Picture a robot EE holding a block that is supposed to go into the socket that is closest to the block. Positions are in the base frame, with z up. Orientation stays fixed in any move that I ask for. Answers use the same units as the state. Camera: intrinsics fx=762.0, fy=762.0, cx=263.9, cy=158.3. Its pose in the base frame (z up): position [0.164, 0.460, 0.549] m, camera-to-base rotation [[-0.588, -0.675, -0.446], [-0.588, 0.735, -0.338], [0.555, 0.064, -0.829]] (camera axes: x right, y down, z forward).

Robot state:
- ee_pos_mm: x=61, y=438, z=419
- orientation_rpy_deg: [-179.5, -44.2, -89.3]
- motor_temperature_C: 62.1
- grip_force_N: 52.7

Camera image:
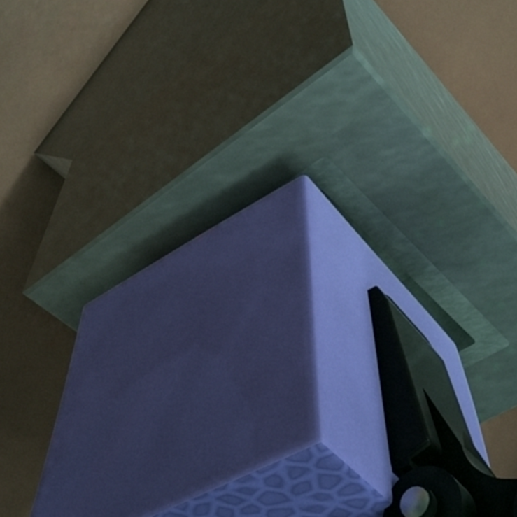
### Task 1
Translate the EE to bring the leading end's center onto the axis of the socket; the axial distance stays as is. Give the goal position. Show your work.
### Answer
Now at x=61, y=438, z=419
Move by x=-16, y=2, z=-2
x: 61 - 16 = 45
y: 438 + 2 = 440
z: 419 - 2 = 417
=> x=45, y=440, z=417
